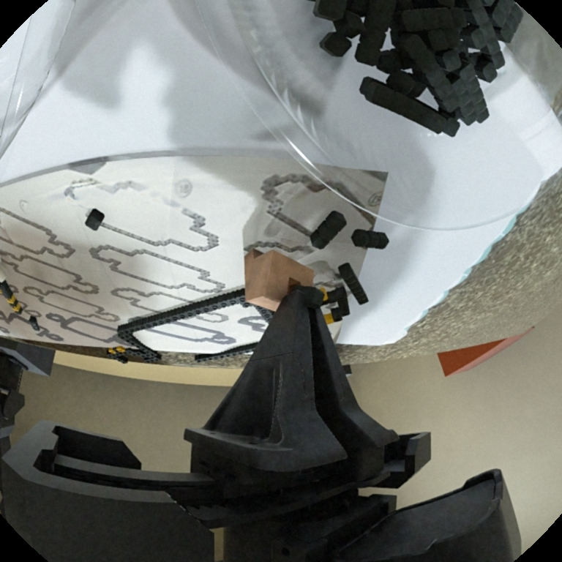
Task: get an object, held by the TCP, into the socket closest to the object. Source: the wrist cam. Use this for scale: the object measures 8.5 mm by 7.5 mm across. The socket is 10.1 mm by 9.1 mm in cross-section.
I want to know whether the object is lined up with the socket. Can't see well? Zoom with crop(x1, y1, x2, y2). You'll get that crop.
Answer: crop(270, 250, 370, 350)
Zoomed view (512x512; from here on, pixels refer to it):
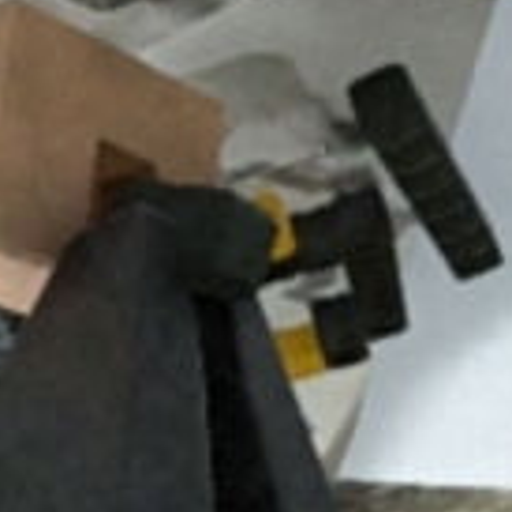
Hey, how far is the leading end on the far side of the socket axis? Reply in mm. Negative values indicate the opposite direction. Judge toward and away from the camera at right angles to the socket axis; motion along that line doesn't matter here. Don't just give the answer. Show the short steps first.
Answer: Leading end at [134, 233], socket at [126, 199]
Gap along the axis ≈ 2.3 mm
Pushed straight in, it lands at [118, 237]
Its miss has a component of 16.9 px toward the camera
Scale that way ≈ 7.35 px/mm
Offset = 16.9 / 7.35 = 2.3 mm
So: -2.3
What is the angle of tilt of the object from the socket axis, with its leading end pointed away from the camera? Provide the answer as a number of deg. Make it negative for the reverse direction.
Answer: 4
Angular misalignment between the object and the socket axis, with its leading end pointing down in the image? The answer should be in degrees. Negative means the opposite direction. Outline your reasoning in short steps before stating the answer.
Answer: Leading end at [134, 233]
10 mm back along its center line: [206, 242]
If it were straight, that would be at [207, 214]
The difference has a component of 26.9 px down in the image
At about 11.0 px/mm, that's 26.9 / 11.0 = 2.4 mm
Its back end leans asin(2.4 / 10) = 14° that way, so its leading end points up in the image
So: -14
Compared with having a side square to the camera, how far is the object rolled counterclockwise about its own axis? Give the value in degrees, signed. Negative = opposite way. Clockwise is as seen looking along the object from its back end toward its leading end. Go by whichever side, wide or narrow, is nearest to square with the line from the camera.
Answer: -15
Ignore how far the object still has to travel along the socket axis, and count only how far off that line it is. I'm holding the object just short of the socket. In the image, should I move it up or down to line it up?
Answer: up
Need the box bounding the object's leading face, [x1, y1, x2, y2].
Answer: [94, 179, 167, 283]
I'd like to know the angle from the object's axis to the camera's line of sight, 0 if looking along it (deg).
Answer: 42°
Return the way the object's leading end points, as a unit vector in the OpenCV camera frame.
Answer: [-0.61, -0.04, 0.79]
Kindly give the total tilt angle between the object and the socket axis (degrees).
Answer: 15°
